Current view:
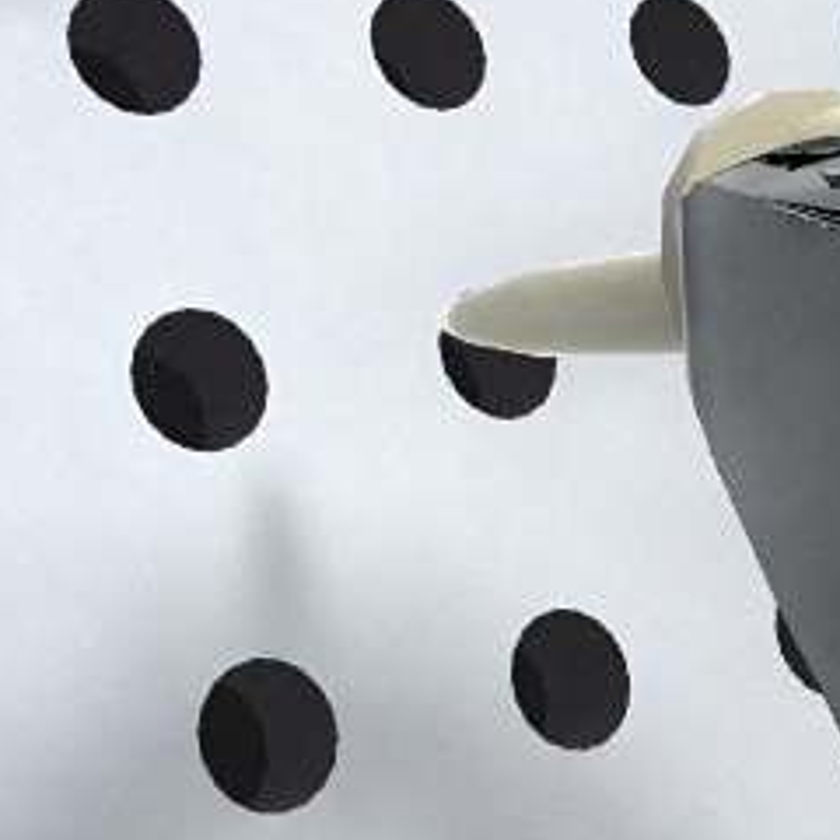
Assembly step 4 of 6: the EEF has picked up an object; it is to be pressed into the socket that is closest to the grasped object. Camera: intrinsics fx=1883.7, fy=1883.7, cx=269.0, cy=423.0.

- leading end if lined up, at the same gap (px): (313, 301)
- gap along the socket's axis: 17.3 mm
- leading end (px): (425, 321)
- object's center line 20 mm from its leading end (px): (652, 304)
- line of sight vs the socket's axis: 29°
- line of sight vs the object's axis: 37°
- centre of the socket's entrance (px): (200, 379)
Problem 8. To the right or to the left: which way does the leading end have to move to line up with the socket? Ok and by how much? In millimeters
left, 7.7 mm
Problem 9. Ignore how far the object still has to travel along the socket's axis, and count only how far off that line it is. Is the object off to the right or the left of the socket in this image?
The right
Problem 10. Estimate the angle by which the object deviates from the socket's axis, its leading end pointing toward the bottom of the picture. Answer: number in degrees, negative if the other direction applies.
-14
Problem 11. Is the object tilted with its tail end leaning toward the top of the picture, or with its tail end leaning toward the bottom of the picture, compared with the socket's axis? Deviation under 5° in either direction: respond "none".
down
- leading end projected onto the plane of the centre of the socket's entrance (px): (302, 395)
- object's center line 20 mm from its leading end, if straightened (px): (613, 208)
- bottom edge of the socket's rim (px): (199, 452)
